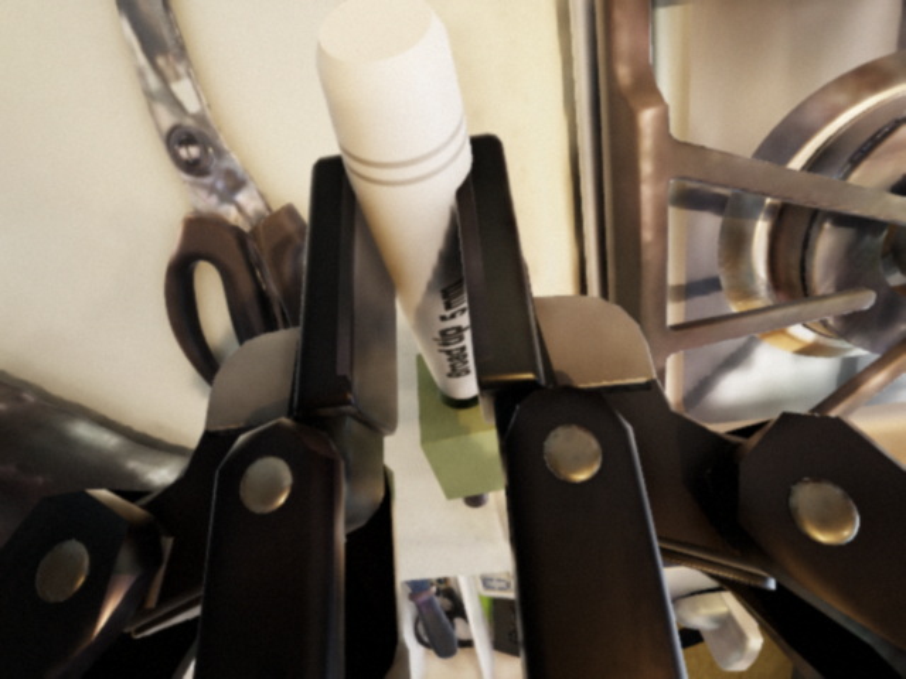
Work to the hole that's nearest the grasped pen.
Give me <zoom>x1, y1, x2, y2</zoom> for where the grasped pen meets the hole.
<zoom>290, 90, 620, 420</zoom>
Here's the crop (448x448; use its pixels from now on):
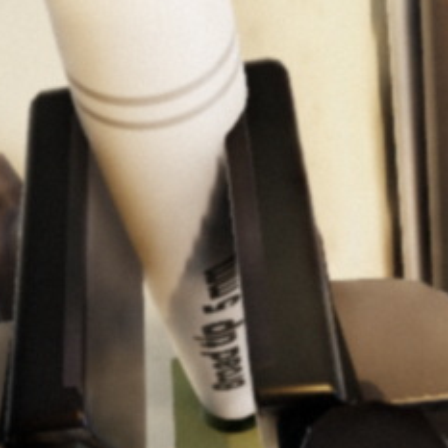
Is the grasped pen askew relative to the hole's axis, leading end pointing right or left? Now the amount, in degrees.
left, 0.5°
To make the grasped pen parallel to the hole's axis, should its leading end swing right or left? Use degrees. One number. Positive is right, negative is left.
0.5
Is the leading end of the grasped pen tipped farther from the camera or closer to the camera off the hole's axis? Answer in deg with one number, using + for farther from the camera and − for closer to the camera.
22.8
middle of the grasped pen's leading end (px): (232, 383)
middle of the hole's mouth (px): (236, 401)
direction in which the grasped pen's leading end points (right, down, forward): [0.10, 0.39, 0.92]
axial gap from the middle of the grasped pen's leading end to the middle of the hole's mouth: 6 mm
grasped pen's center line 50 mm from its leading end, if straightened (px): (182, 210)
